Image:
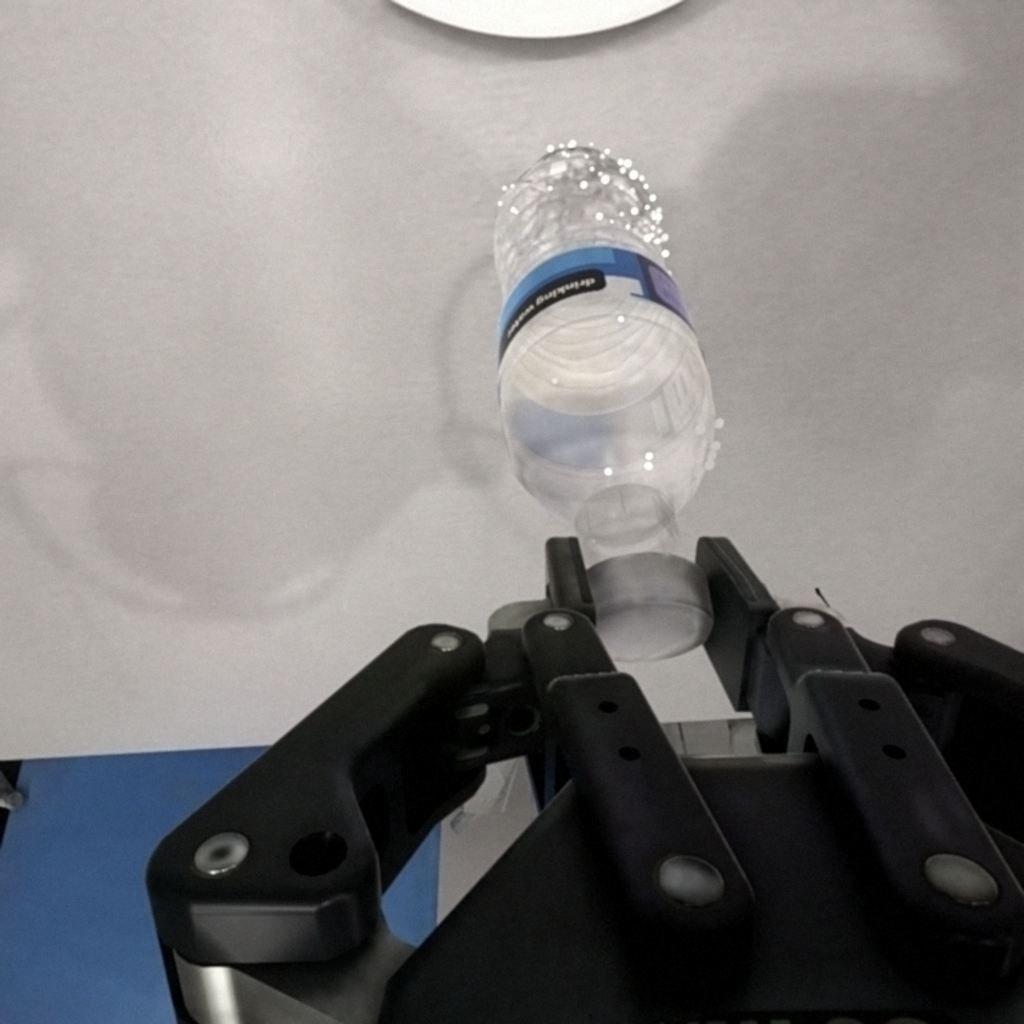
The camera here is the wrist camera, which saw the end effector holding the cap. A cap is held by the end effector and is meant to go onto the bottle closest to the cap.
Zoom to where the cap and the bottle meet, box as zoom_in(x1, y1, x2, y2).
zoom_in(530, 420, 750, 640)
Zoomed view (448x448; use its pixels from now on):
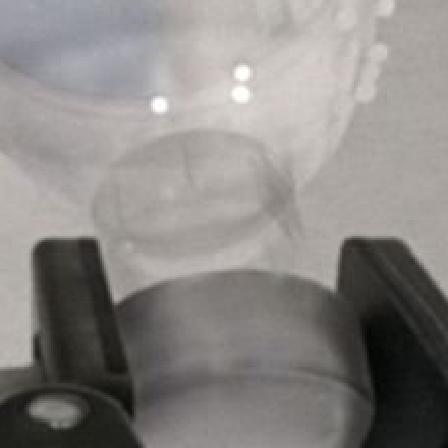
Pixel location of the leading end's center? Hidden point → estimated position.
(220, 338)
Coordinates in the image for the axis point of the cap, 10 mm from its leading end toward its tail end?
(230, 421)
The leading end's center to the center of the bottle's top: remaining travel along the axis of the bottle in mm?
16.1 mm
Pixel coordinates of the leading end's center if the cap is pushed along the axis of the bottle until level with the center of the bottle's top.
(201, 232)
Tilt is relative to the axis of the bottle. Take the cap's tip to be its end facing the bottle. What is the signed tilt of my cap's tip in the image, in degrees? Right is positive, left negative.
2°
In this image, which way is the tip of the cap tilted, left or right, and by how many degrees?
Right, 2 degrees
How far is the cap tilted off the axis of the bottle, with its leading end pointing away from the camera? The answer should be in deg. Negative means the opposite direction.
-11
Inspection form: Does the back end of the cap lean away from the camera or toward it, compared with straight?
The back end leans 11° away from the camera.
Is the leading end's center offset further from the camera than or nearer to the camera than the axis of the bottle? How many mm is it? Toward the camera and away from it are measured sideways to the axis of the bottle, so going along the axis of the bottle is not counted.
4.5 mm nearer
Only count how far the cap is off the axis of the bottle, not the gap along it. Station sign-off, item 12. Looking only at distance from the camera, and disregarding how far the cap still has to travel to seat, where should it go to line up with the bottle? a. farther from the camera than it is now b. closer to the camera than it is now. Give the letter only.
a
